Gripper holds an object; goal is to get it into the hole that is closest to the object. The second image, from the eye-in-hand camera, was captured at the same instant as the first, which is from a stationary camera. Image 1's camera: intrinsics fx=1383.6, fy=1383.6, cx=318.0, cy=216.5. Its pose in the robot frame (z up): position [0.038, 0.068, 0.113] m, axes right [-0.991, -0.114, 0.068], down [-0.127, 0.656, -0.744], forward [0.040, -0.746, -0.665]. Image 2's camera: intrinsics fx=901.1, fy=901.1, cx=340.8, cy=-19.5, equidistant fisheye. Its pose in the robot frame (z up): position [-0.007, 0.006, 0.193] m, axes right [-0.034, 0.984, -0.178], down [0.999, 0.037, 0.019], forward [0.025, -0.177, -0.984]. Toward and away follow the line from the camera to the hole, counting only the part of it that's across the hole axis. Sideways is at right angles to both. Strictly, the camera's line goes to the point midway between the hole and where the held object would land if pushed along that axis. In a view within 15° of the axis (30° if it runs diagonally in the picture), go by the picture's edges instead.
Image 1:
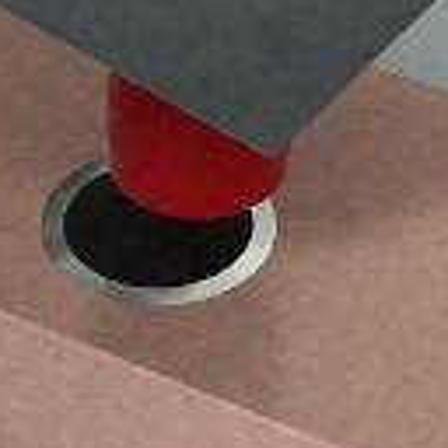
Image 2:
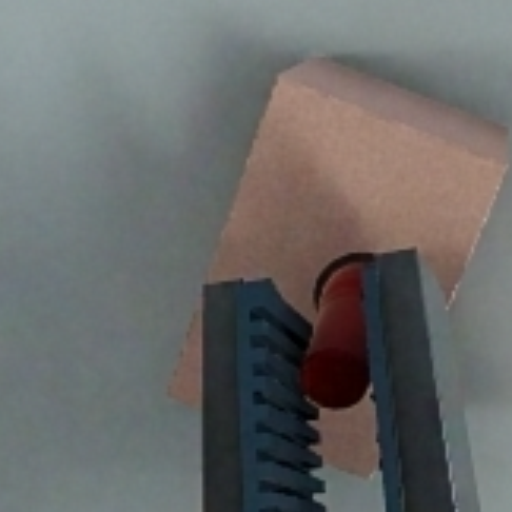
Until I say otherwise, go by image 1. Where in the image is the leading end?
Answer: [199, 158]
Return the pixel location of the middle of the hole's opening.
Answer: [159, 221]
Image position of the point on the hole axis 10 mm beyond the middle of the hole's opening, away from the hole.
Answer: [158, 125]
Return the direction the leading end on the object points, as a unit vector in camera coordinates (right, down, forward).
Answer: [-0.05, 0.73, 0.68]
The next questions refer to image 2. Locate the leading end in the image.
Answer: [363, 299]
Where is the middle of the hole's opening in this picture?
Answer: [364, 300]
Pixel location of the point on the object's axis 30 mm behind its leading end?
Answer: [336, 374]
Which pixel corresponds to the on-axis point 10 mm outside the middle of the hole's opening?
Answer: [355, 320]
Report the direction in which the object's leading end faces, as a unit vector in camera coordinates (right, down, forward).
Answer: [0.16, -0.03, 0.99]
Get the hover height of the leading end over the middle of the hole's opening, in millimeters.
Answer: 8 mm
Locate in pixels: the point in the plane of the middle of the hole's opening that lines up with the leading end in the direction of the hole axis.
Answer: [370, 283]
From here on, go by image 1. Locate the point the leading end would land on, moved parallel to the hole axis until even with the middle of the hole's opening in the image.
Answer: [198, 234]
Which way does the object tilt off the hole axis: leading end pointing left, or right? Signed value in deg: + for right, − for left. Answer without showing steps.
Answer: 1
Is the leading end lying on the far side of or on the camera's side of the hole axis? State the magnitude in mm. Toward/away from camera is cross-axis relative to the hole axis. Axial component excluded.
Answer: camera's side, 2 mm
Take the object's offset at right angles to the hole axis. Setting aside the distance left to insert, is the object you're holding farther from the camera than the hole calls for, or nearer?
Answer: Nearer
